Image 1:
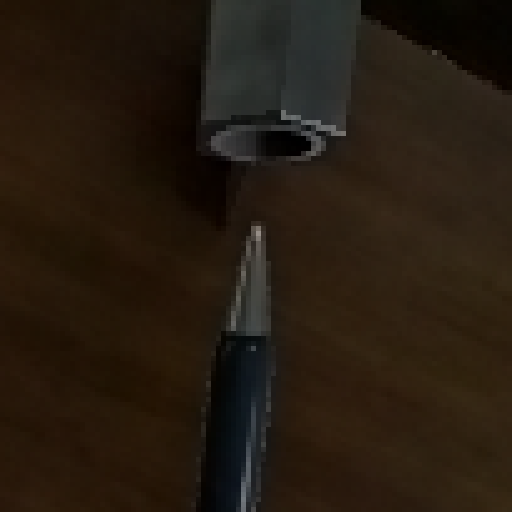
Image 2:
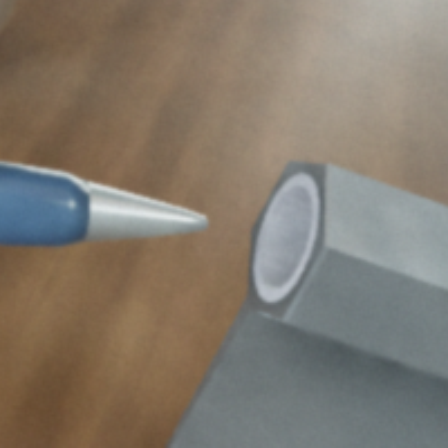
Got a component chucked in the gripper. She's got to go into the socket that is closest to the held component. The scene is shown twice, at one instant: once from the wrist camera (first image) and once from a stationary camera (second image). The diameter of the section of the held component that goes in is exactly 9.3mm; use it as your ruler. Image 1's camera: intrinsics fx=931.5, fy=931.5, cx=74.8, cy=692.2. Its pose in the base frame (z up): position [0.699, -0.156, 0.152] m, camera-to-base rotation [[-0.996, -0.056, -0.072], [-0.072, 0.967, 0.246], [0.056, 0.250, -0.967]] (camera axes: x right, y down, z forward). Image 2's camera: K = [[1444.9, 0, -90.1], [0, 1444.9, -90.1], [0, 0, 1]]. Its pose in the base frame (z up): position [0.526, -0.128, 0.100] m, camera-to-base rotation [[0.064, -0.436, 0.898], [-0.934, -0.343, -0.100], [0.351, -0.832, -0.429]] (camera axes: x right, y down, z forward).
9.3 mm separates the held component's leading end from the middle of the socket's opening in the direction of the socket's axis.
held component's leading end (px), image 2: (208, 223)
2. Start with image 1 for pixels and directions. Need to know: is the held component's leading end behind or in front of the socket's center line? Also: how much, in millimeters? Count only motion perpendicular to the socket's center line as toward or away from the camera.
1.7 mm behind
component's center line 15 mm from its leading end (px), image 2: (84, 211)
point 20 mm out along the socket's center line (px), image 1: (249, 297)
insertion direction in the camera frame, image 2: [0.93, 0.34, 0.10]
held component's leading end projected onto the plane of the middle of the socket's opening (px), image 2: (279, 248)
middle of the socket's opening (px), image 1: (266, 144)
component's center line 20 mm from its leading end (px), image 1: (241, 365)
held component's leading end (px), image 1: (258, 220)
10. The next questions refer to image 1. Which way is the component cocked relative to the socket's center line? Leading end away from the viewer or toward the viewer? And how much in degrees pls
14° toward
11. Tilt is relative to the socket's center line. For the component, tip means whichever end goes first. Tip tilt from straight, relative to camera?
14° toward the camera.
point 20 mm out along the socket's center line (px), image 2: (132, 183)
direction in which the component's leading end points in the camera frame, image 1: [0.03, -0.88, -0.48]
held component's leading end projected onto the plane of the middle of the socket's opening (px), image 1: (266, 148)
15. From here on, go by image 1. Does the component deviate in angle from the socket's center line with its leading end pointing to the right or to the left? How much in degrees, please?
0°
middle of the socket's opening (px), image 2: (285, 237)
